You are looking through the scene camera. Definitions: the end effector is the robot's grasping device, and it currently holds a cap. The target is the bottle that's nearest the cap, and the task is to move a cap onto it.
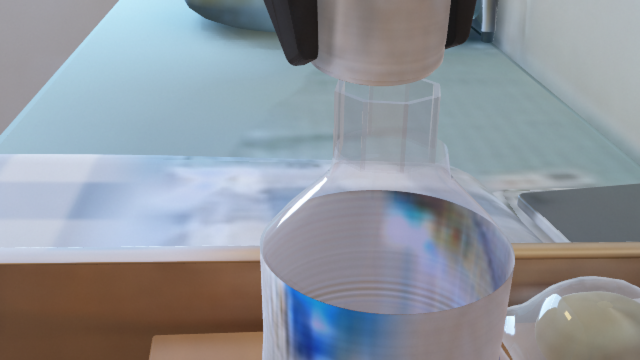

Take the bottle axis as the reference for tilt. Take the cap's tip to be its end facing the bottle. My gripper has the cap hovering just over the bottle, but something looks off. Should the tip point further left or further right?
Further right.
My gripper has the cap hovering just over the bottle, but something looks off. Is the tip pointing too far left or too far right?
Too far left.
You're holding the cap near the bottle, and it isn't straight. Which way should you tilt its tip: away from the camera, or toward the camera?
toward
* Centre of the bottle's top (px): (388, 87)
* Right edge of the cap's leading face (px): (436, 64)
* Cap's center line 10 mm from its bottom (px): (376, 14)
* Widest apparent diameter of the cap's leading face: 129 px
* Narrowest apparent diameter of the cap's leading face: 53 px
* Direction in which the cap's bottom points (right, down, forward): [-0.05, 0.83, 0.55]
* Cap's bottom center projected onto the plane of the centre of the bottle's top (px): (370, 89)
